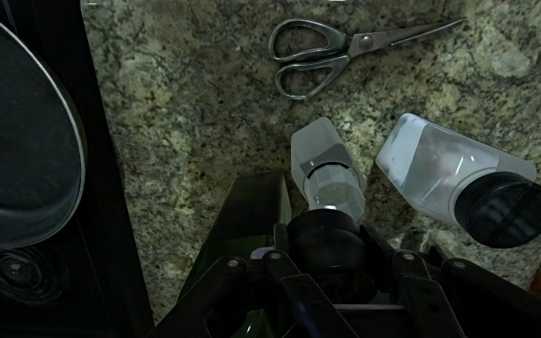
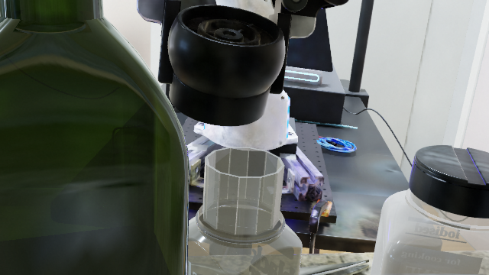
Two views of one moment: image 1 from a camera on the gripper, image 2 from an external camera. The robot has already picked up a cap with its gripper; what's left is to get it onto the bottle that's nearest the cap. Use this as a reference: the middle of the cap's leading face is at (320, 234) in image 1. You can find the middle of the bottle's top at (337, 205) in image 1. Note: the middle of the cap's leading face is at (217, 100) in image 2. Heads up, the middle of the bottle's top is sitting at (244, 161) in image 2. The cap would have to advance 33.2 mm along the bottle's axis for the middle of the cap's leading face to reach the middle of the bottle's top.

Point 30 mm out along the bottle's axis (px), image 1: (344, 229)
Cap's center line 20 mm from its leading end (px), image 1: (325, 261)
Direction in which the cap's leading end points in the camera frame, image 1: [-0.01, -0.59, 0.81]
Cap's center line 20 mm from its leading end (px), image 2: (224, 63)
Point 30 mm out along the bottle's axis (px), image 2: (248, 105)
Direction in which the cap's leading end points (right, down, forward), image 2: [-0.18, 0.82, 0.54]
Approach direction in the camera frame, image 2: [-0.07, 0.94, 0.34]
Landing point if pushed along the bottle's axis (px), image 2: (214, 163)
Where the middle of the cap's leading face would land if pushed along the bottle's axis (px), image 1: (315, 208)

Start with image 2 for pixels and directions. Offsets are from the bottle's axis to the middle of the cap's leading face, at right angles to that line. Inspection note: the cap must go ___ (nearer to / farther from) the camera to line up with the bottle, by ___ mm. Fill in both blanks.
Farther from, 5 mm

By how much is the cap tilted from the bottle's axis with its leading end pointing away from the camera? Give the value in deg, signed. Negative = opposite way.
13

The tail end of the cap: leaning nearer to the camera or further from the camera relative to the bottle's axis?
Nearer

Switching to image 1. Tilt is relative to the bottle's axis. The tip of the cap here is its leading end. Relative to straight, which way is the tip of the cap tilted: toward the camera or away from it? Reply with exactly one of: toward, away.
toward

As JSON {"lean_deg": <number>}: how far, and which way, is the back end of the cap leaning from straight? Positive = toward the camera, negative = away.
{"lean_deg": -14}
